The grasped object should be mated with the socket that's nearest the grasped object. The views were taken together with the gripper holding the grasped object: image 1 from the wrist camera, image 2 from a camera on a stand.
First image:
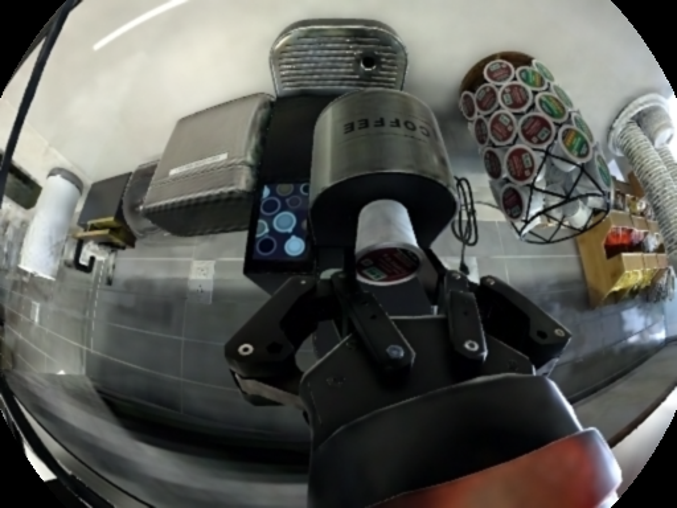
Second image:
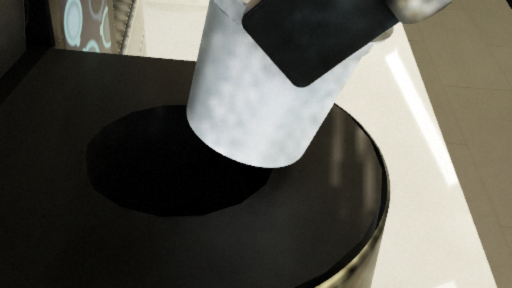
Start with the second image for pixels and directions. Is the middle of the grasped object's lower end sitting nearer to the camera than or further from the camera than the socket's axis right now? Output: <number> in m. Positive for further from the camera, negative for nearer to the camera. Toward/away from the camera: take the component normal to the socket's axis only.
0.0007
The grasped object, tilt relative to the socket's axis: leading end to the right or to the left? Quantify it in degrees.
Left, 16°
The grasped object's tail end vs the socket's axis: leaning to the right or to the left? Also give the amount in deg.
Right, 16°
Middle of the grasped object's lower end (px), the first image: (383, 215)
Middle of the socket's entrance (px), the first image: (382, 217)
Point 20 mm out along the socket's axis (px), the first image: (384, 240)
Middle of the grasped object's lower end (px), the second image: (244, 131)
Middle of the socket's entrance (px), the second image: (181, 154)
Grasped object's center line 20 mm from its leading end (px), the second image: (267, 73)
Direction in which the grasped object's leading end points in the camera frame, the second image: [-0.32, 0.78, 0.54]
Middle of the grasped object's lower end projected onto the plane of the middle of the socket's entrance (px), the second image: (243, 153)
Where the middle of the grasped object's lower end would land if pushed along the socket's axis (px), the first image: (382, 206)
